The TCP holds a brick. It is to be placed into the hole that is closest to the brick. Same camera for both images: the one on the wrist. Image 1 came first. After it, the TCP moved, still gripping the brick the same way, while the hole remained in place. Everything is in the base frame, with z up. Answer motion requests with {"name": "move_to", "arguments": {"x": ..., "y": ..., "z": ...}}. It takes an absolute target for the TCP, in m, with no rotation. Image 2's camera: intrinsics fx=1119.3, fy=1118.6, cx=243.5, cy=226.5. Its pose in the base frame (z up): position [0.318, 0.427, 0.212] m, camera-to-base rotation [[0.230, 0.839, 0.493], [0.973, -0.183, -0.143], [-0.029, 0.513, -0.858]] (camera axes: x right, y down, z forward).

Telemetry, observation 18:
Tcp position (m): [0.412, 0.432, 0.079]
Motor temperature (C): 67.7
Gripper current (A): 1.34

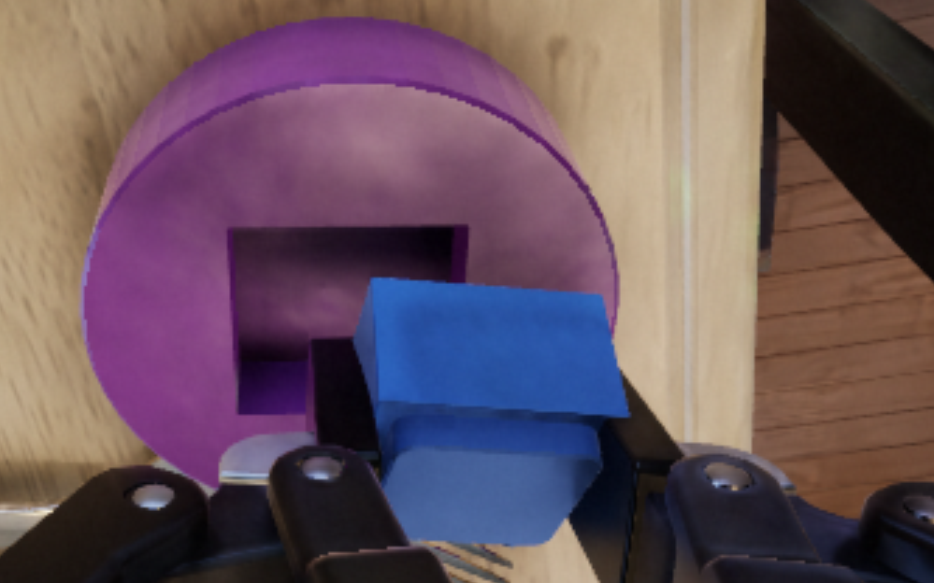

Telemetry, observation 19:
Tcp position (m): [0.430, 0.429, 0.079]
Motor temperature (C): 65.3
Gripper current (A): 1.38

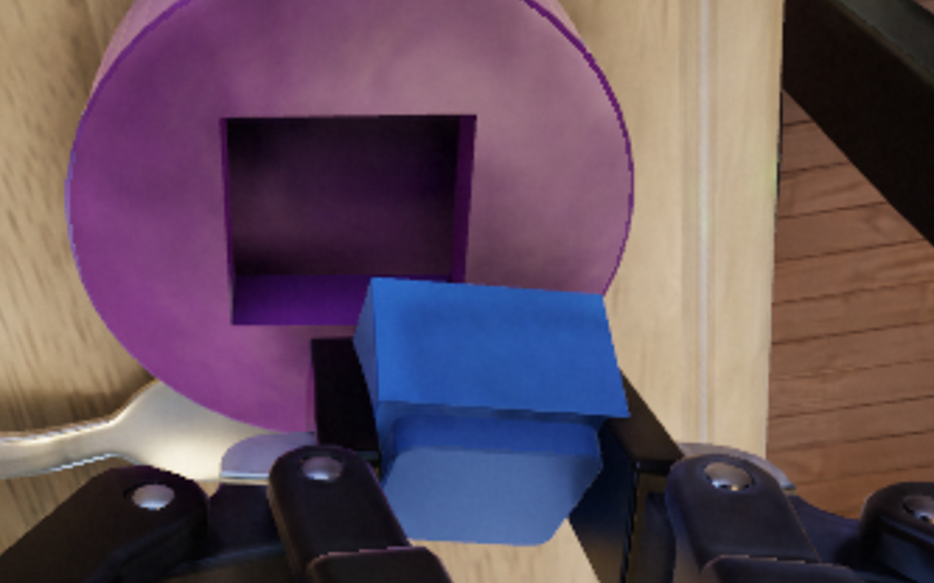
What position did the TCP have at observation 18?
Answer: [0.412, 0.432, 0.079]
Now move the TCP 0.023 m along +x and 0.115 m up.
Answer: {"name": "move_to", "arguments": {"x": 0.453, "y": 0.429, "z": 0.194}}
